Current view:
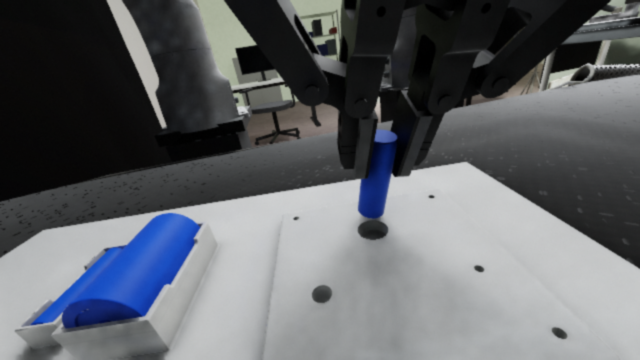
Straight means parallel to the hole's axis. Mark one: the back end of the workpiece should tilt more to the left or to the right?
left
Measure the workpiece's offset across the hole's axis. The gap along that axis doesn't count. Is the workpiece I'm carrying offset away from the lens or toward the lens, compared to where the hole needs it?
It's offset away from the lens.
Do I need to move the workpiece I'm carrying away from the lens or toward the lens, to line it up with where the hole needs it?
I need to move it toward the lens.
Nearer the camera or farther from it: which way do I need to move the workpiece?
Nearer the camera.
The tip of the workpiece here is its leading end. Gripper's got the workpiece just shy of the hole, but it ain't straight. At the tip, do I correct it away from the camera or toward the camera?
Toward
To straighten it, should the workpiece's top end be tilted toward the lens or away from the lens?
Away from the lens, 8 degrees.
